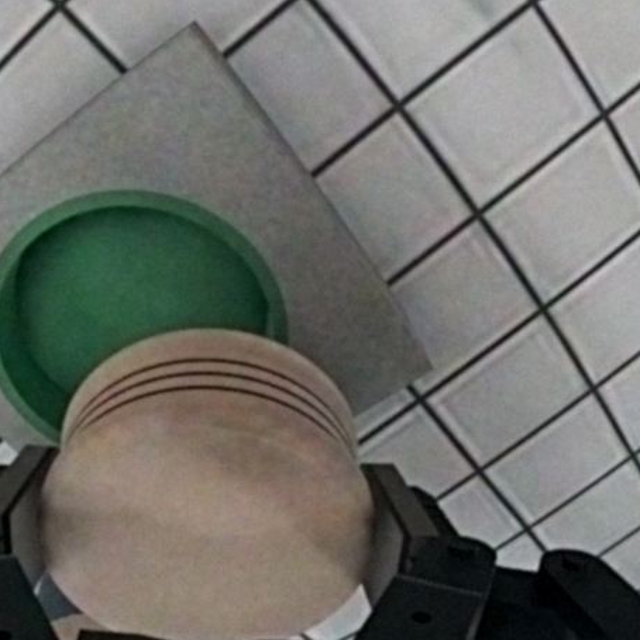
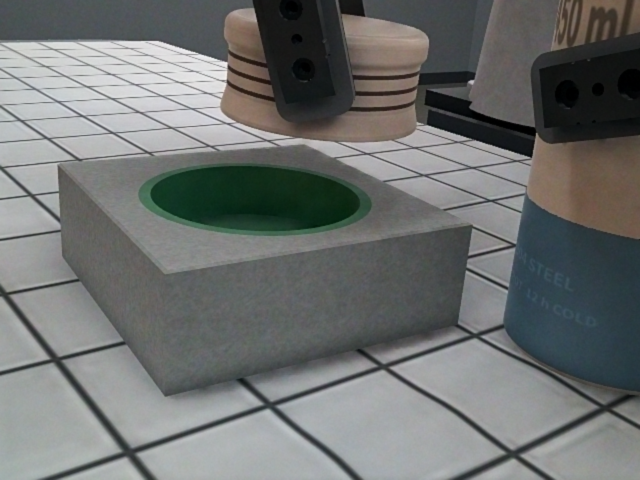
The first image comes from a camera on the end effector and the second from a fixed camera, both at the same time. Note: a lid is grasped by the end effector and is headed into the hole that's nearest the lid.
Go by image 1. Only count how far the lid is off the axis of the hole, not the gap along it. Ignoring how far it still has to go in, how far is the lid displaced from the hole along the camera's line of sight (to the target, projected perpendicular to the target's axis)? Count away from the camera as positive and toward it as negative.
+14 mm
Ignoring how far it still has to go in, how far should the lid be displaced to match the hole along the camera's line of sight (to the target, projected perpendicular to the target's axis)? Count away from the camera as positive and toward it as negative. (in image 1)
-14 mm
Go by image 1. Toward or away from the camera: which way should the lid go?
Toward the camera
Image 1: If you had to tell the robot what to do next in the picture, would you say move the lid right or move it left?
I'd say move it left.
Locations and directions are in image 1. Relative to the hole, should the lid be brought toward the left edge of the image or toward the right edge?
It should be brought toward the left edge.
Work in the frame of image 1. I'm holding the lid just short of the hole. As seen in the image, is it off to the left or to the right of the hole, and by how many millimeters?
To the right, 21 mm
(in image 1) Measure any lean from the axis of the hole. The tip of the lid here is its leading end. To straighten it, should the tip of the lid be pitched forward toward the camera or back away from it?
The tip should be pitched back away from the camera.
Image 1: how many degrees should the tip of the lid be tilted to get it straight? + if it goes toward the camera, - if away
-2°
